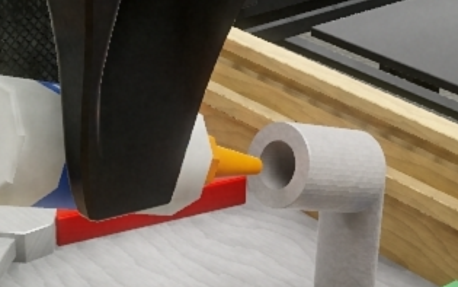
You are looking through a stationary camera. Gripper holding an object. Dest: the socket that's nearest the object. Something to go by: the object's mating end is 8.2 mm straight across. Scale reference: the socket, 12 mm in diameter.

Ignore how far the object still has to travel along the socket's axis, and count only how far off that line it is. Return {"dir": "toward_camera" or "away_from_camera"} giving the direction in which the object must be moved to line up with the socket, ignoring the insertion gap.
{"dir": "toward_camera"}
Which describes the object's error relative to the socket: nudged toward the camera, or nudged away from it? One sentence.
It's nudged away from the camera.
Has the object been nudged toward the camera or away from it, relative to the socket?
Away from it
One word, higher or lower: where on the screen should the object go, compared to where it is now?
higher
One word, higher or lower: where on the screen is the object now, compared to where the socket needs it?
lower
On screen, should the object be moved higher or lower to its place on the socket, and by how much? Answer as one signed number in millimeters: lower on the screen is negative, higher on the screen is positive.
+0.8 mm
